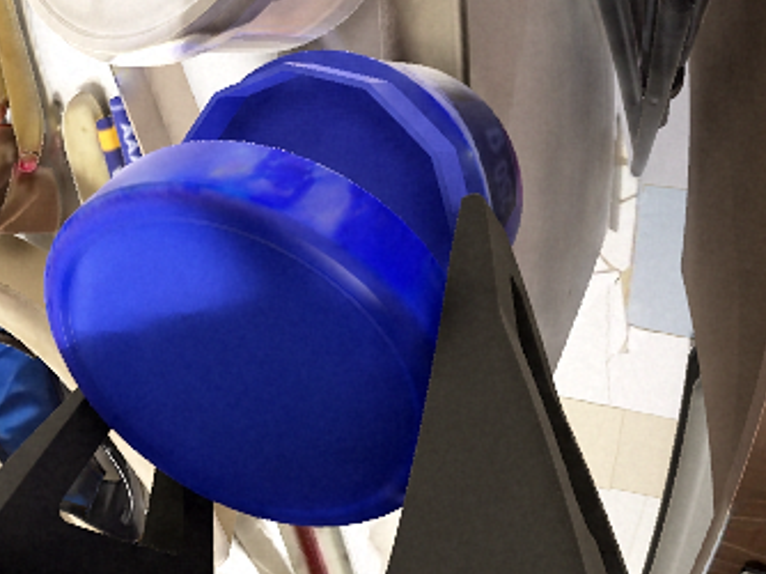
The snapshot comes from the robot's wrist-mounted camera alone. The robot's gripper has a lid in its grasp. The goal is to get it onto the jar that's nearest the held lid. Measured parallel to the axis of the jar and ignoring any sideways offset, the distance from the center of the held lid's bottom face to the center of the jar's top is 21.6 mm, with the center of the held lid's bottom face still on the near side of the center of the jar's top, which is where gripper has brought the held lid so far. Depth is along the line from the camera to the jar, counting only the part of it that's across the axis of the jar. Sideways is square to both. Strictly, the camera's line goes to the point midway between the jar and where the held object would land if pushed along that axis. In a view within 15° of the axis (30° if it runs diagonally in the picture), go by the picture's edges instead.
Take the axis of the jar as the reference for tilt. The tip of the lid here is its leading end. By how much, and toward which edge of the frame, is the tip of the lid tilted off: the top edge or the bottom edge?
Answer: 20° toward the top edge
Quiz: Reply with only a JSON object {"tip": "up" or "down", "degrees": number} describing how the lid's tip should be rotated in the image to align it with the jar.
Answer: {"tip": "down", "degrees": 20}
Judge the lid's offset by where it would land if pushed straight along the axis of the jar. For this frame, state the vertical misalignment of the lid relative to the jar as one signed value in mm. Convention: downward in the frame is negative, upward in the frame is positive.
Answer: -13.7 mm
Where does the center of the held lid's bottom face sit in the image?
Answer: [259, 336]
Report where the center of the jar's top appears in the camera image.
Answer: [295, 236]
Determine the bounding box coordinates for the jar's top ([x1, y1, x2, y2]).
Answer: [167, 64, 461, 390]
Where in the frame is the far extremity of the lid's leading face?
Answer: [143, 385]
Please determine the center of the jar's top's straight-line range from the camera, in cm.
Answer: 12.9 cm
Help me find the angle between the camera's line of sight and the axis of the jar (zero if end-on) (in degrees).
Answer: 33 deg
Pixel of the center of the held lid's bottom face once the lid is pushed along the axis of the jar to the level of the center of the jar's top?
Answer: [316, 301]
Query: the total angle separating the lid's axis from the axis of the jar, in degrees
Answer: 20 deg
